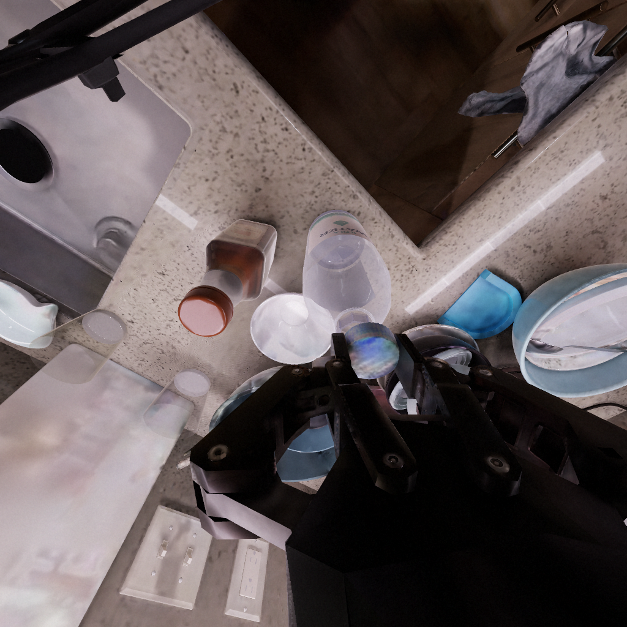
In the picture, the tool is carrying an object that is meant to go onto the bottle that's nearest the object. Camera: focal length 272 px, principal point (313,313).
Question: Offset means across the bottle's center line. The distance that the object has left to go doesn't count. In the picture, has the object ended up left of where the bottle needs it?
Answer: No

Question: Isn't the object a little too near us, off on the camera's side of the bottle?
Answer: Yes

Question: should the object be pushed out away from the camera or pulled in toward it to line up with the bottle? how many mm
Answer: pushed out away from the camera, 3.9 mm
